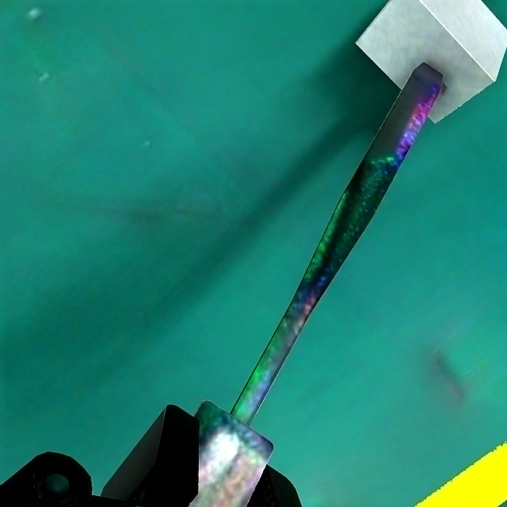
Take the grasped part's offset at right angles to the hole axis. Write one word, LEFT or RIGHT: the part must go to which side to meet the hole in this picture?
RIGHT

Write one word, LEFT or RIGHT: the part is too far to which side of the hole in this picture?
LEFT

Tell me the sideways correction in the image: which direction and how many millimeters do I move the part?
Right, 2.6 mm

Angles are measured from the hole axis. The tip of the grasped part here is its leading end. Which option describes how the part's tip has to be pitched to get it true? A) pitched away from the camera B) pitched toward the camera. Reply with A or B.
A

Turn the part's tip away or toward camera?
away

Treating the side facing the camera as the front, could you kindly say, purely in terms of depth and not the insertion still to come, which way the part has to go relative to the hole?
Toward the back

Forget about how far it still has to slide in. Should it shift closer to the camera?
No

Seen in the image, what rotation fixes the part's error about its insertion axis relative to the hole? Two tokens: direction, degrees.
clockwise 10

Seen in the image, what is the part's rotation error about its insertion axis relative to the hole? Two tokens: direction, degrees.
anticlockwise 10
